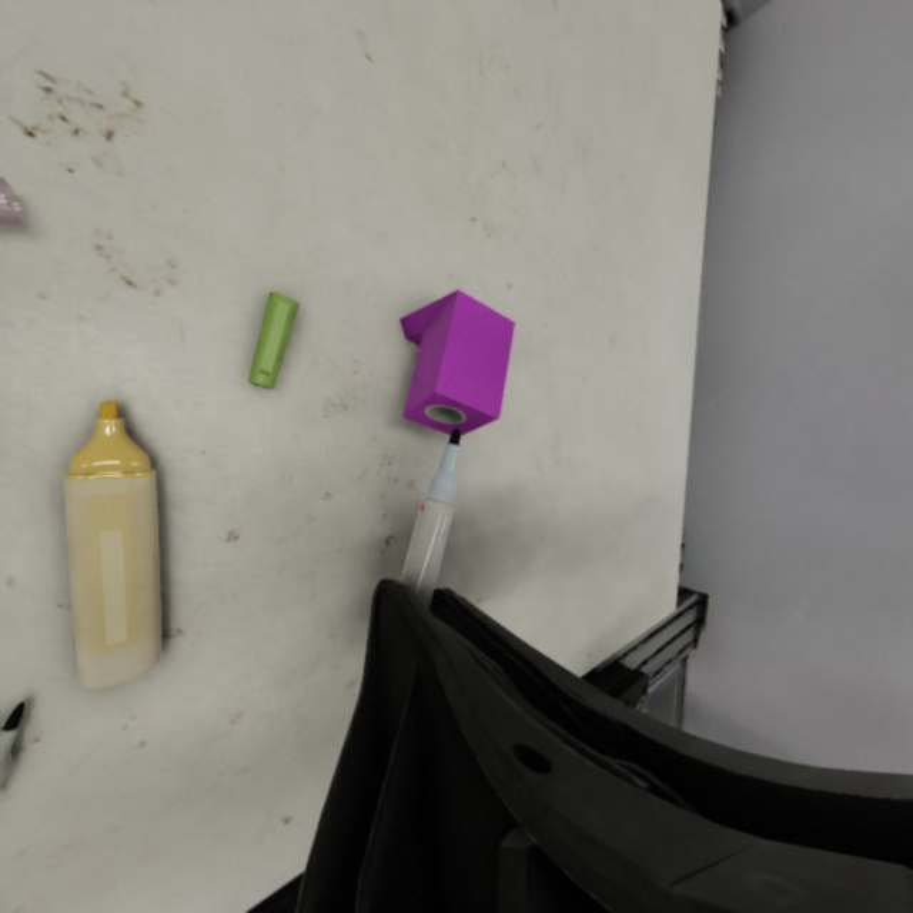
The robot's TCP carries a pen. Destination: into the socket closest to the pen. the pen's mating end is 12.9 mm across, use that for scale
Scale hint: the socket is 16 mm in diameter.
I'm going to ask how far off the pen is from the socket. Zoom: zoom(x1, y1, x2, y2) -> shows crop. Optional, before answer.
zoom(370, 380, 560, 570)
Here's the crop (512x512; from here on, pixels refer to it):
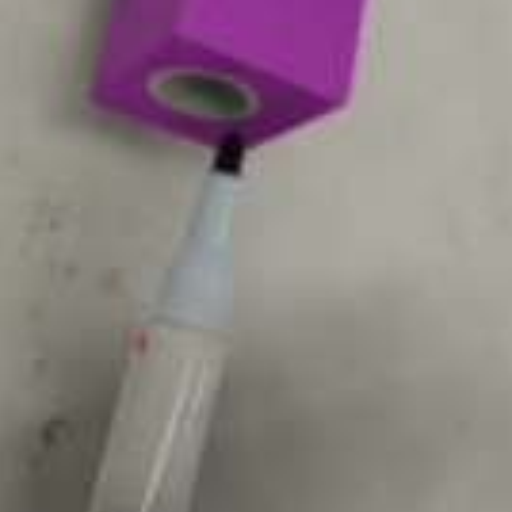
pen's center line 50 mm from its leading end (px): (152, 456)
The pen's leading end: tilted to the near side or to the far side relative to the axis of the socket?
near side
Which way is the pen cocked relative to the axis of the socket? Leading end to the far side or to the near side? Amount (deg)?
near side, 5°
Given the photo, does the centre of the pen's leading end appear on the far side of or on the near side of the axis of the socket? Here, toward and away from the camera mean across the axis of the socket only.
near side
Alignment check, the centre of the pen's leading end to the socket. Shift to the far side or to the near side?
far side
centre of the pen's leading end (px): (235, 132)
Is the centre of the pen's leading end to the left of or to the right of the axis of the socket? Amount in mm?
right, 6.3 mm
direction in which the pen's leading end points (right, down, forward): [0.24, -0.95, 0.21]
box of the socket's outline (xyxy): [155, 73, 250, 116]
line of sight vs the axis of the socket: 67°
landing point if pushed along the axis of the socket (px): (245, 81)
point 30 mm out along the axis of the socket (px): (166, 268)
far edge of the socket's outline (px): (200, 113)
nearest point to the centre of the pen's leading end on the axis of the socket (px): (193, 143)
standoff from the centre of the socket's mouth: 8.6 mm
